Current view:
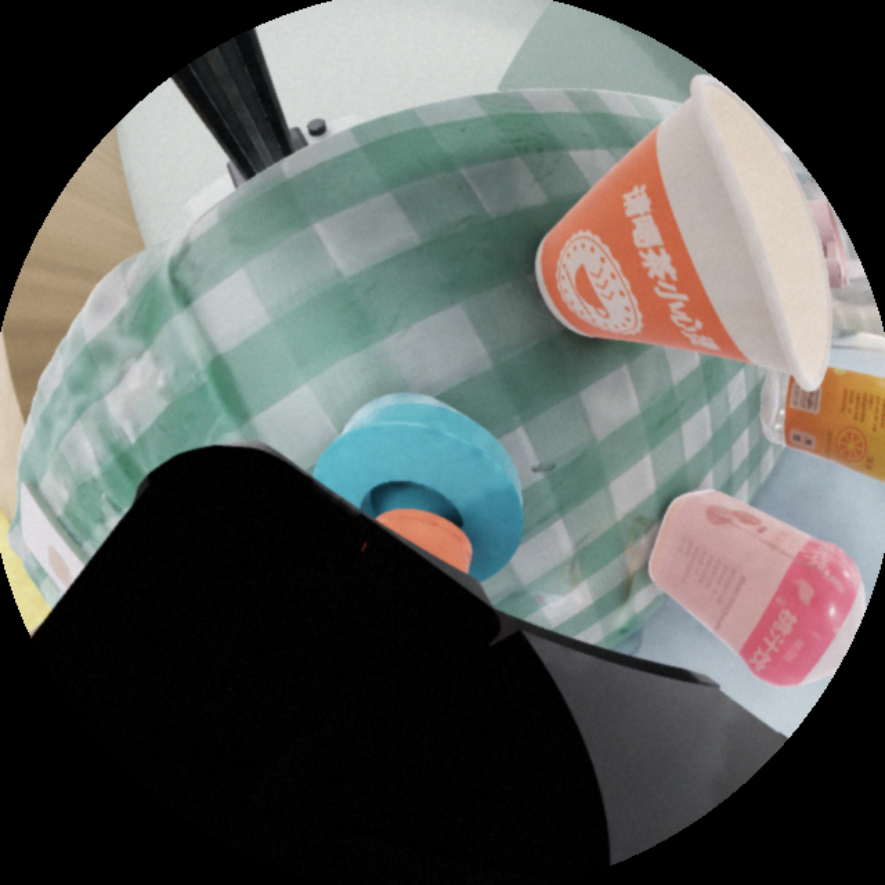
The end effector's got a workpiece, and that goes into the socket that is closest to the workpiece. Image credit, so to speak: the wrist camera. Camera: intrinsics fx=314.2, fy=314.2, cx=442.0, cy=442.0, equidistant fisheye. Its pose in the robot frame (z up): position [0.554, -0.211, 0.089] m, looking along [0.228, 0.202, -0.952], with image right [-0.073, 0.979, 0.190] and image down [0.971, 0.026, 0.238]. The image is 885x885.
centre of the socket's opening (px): (410, 525)
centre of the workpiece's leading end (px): (419, 546)
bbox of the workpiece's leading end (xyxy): [370, 508, 471, 575]
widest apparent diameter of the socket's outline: 107 px
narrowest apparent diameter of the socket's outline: 76 px
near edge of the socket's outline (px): (422, 484)
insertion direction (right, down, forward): [0.16, -0.45, 0.88]
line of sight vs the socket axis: 44.5°
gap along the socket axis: 3.5 mm
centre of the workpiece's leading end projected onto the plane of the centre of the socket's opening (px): (421, 538)

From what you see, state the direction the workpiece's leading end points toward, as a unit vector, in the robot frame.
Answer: [-0.33, 0.33, -0.88]

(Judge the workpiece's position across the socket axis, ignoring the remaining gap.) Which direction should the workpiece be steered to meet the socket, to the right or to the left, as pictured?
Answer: It should be steered to the left.

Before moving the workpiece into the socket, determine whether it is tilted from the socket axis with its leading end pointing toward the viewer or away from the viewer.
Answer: toward

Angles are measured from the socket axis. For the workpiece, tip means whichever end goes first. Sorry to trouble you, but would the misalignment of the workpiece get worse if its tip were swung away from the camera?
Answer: No

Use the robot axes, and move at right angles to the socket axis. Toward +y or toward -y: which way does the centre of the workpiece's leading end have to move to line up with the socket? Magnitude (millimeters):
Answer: -y, 4.0 mm

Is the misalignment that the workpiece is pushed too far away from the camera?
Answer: Yes

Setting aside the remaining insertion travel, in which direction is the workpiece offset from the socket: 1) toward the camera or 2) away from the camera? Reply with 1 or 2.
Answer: 2

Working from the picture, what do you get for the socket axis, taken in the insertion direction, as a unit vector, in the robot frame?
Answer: [-0.24, 0.32, -0.91]

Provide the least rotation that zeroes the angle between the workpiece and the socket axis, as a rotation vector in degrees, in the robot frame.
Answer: [-1, -5, -2]

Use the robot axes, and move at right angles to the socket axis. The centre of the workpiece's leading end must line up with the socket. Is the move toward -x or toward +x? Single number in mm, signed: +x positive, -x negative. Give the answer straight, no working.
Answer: -5.0
